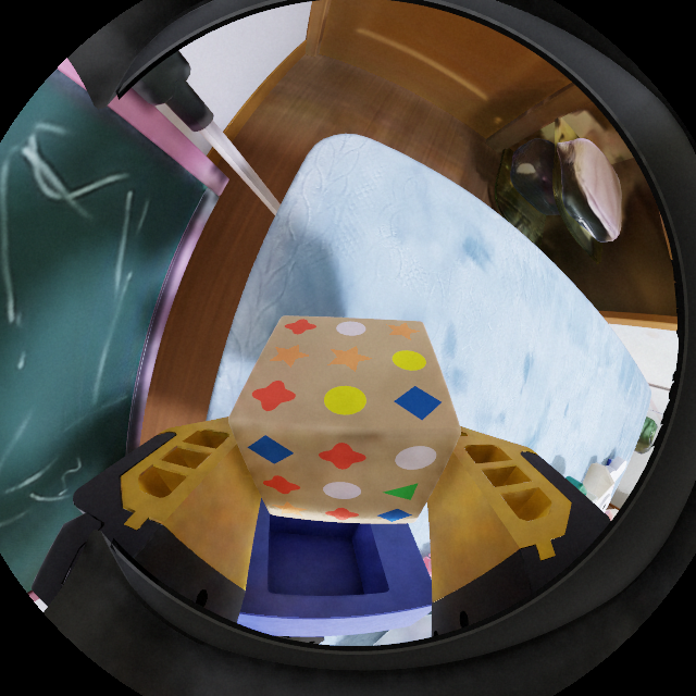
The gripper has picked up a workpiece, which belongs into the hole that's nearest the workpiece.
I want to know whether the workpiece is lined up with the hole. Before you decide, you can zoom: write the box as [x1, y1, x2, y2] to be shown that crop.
[180, 270, 570, 660]
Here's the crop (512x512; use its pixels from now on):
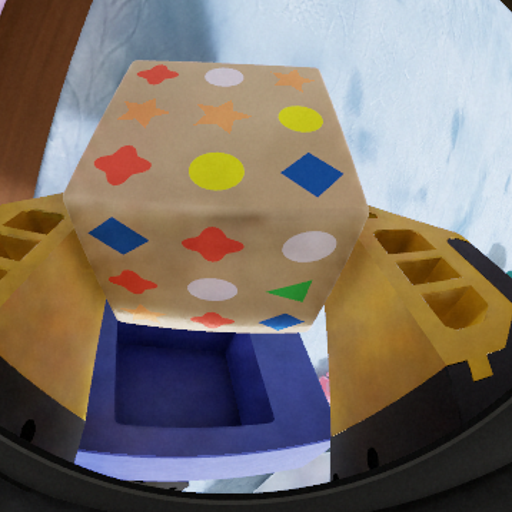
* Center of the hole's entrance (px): [190, 364]
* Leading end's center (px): [217, 255]
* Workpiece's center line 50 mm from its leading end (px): [220, 136]
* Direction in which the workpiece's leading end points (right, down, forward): [-0.02, 0.84, 0.54]
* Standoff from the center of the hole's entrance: 57 mm
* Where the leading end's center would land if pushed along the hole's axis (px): [180, 349]

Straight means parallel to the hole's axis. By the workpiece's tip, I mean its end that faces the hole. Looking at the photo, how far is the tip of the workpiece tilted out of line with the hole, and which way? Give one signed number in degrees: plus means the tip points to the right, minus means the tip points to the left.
10°

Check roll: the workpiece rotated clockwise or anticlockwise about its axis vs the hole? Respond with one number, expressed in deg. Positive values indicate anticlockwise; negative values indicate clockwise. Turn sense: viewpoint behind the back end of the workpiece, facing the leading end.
-10

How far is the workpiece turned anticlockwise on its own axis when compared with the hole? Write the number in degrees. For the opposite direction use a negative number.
-10

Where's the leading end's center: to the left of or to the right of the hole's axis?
Left

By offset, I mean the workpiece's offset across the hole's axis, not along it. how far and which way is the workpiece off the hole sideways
6 mm left

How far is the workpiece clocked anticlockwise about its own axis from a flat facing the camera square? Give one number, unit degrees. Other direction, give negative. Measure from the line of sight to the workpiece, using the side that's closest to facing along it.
-2

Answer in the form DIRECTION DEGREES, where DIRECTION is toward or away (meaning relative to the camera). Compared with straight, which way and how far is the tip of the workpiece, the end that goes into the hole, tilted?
away 20

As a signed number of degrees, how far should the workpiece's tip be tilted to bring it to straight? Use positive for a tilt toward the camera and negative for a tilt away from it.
+20°

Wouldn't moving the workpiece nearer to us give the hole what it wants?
Yes

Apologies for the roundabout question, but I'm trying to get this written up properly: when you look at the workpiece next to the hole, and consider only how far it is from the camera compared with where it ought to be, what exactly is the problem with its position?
It's too far from the camera
